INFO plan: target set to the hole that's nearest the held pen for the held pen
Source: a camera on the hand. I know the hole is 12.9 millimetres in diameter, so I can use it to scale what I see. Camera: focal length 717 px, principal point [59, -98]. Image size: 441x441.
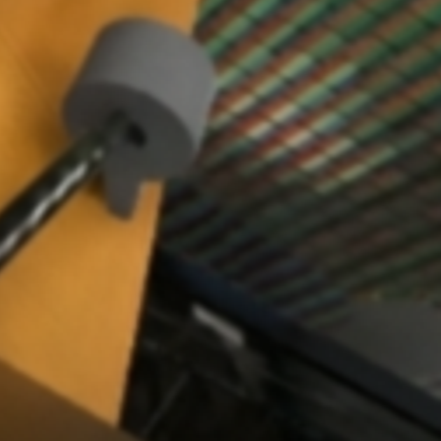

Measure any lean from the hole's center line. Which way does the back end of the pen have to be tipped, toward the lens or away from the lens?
Away from the lens
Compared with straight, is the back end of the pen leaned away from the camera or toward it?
Toward the camera
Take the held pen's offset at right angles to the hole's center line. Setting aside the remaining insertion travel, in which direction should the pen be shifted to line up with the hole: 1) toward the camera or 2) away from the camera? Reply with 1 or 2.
2
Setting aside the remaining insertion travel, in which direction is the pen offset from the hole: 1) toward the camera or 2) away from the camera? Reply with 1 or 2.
1
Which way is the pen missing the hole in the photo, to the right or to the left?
It's missing it to the left.
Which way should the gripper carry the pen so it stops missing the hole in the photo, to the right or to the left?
It should carry it to the right.
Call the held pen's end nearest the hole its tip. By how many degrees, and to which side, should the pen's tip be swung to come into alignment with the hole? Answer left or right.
17 degrees, left
